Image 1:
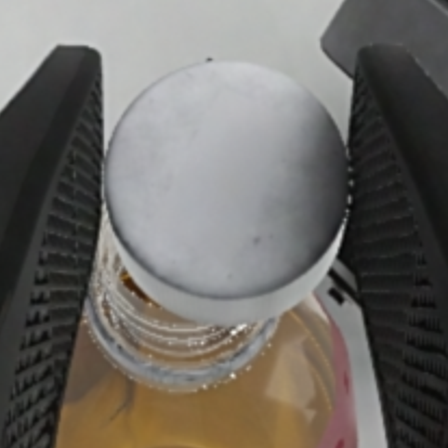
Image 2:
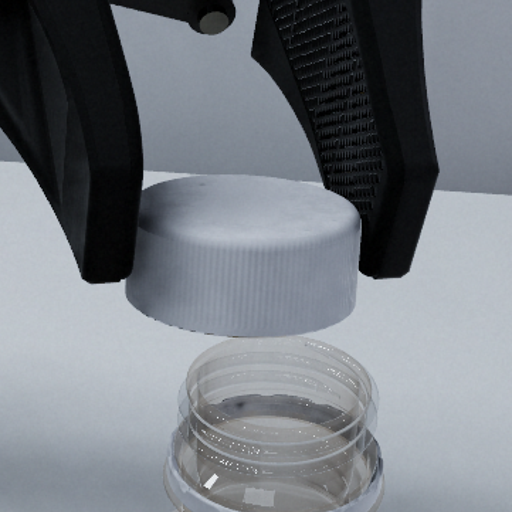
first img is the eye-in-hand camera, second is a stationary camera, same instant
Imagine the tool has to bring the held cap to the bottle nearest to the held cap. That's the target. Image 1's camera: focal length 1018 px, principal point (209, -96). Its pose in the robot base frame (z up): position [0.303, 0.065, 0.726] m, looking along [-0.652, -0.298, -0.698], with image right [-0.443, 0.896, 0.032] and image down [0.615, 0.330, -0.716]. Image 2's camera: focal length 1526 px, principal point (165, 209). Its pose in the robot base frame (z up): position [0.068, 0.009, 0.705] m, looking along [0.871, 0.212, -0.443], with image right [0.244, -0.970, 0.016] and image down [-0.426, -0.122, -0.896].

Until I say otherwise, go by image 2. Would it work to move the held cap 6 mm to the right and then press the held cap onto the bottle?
No. Swing the held cap's back end 10° toward the viewer, pivoting on its bottom. Then make that move, and guide it straight on.
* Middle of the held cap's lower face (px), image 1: (227, 205)
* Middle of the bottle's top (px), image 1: (183, 235)
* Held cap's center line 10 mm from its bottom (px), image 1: (226, 175)
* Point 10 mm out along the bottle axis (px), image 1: (184, 198)
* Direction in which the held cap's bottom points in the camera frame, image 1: [0.02, 0.60, 0.80]
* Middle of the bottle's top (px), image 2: (280, 379)
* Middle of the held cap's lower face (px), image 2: (239, 296)
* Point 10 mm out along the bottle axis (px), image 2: (284, 314)
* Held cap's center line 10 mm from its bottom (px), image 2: (243, 223)
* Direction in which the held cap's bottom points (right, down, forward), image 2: [-0.04, 0.96, 0.29]
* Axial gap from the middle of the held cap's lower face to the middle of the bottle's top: 12 mm
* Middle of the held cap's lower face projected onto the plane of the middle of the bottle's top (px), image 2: (236, 375)
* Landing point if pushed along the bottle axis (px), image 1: (223, 250)
